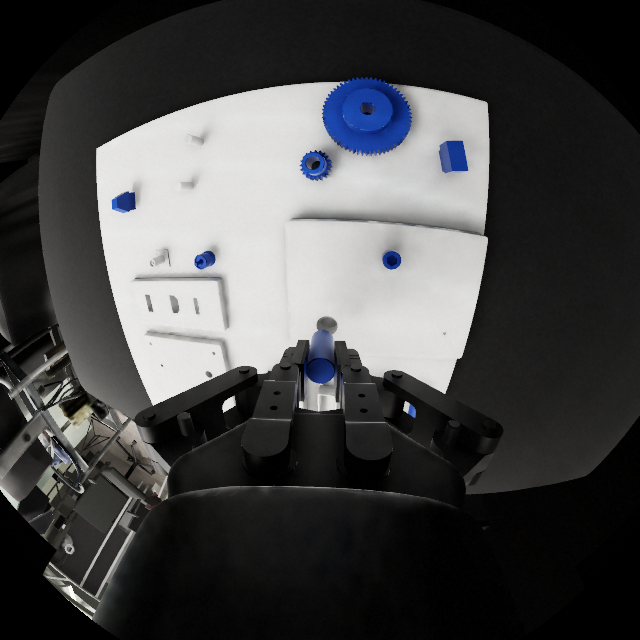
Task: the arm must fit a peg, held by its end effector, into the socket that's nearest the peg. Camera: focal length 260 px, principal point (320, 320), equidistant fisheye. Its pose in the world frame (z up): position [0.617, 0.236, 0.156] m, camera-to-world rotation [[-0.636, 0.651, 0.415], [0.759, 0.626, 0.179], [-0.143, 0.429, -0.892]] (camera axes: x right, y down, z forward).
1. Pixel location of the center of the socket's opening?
(327, 325)
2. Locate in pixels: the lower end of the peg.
(322, 340)
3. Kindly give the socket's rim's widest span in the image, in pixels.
21 px
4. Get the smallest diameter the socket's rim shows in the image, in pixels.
19 px
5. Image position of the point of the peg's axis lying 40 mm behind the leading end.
(320, 364)
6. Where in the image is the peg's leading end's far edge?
(319, 350)
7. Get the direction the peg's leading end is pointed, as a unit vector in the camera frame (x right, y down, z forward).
[0.03, -0.27, 0.96]
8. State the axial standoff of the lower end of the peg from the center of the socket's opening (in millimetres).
22.3 mm
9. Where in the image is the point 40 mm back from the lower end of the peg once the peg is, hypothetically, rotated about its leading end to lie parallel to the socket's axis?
(313, 373)
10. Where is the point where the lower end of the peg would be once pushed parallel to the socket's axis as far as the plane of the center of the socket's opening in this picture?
(326, 326)
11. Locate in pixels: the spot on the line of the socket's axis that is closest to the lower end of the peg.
(323, 339)
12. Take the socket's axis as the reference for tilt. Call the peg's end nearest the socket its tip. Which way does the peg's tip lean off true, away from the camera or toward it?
Away
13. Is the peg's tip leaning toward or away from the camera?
It's leaning away from the camera.
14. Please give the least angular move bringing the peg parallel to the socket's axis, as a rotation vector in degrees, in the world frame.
[-1, 12, 0]
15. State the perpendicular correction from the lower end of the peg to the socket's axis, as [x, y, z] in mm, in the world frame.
[-0.6, 0.3, 0.0]
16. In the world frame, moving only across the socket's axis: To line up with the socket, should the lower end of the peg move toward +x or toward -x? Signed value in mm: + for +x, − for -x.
-0.6
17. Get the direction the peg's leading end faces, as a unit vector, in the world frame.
[0.20, 0.03, -0.98]
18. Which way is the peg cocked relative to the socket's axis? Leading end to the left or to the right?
left
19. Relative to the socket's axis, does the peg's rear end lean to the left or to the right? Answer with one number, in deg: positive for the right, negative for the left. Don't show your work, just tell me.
+4
